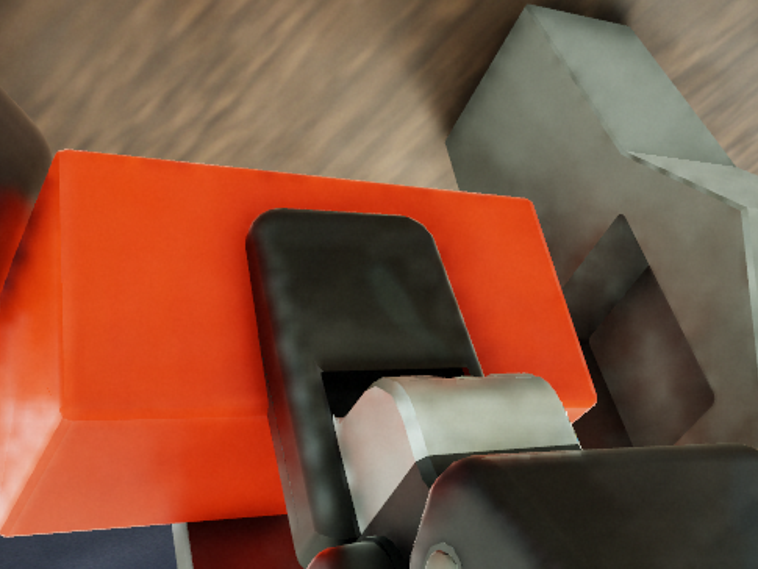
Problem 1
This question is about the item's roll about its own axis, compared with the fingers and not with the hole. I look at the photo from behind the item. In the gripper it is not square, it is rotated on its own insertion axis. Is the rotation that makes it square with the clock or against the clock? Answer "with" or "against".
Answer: against
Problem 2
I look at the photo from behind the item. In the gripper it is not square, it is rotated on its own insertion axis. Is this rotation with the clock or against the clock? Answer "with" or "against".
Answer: with
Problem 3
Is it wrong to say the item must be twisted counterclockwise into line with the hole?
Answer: No
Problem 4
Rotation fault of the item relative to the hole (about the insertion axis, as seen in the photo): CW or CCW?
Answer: CW
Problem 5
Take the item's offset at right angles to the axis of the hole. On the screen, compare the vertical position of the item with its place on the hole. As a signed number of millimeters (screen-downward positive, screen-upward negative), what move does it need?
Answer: +2 mm
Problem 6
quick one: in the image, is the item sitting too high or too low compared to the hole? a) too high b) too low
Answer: a
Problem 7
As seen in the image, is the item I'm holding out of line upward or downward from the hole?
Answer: upward
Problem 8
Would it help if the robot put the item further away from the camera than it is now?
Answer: No
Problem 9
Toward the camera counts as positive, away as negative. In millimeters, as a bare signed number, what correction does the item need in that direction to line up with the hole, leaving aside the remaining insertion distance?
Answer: 3
